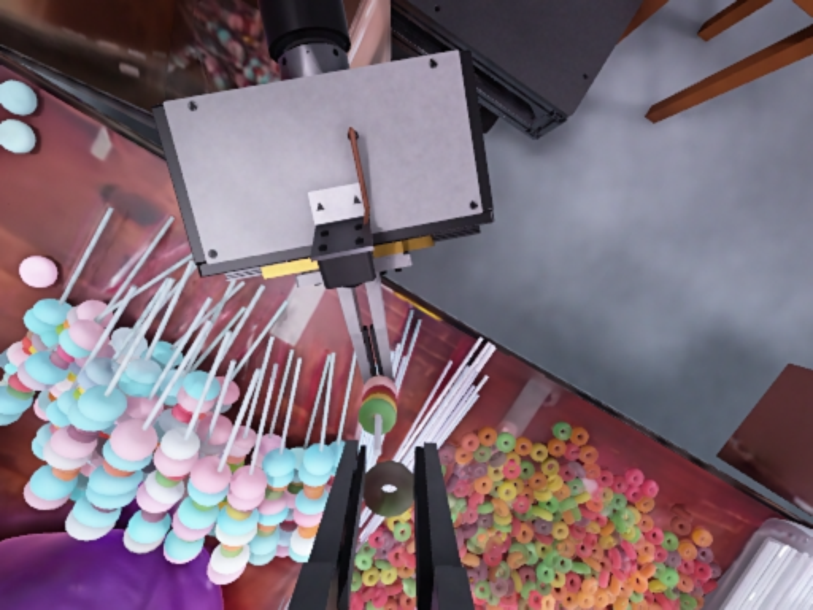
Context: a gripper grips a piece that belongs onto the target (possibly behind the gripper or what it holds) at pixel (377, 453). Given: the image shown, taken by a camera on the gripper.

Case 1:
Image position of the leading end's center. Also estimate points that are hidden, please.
[389, 481]
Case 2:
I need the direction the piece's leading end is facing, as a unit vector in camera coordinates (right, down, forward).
[-0.01, -0.18, 0.98]
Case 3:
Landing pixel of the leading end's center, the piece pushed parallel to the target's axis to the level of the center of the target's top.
[388, 446]
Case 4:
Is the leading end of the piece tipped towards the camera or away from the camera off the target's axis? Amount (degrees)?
Towards, 1°
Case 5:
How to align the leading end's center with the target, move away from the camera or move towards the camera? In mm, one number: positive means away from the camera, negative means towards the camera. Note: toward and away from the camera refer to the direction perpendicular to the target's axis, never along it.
2.6
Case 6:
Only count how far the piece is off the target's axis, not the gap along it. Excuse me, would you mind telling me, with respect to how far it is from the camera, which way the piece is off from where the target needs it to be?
Too near the camera
